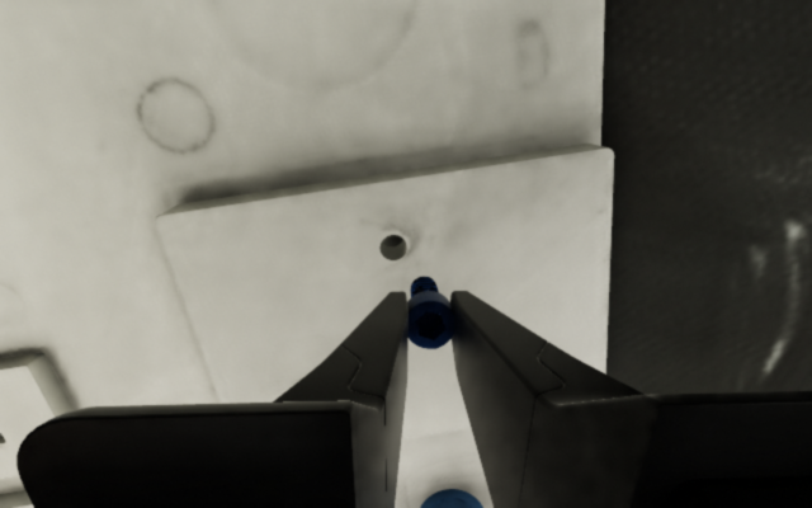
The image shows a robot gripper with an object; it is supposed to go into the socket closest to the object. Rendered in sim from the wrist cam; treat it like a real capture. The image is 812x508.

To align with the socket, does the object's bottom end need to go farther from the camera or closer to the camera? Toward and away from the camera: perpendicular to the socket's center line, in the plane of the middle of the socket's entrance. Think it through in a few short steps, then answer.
Leading end at (423, 288), socket at (393, 247)
Gap along the axis ≈ 18.3 mm
Pushed straight in, it lands at (418, 265)
Its miss has a component of 22.0 px farther from the camera
Scale that way ≈ 2.72 px/mm
Offset = 22.0 / 2.72 = 8.1 mm
Answer: closer

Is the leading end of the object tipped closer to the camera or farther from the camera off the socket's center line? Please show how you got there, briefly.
Leading end at (423, 288)
20 mm back along its center line: (428, 313)
If it were straight, that would be at (431, 321)
The difference has a component of 8.1 px closer to the camera
At about 3.35 px/mm, that's 8.1 / 3.35 = 2.4 mm
Its tail end leans asin(2.4 / 20) = 7° that way, so its leading end points farther from the camera
Answer: farther
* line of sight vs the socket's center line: 20 degrees
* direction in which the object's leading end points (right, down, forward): [-0.02, -0.24, 0.97]
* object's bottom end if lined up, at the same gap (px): (395, 268)
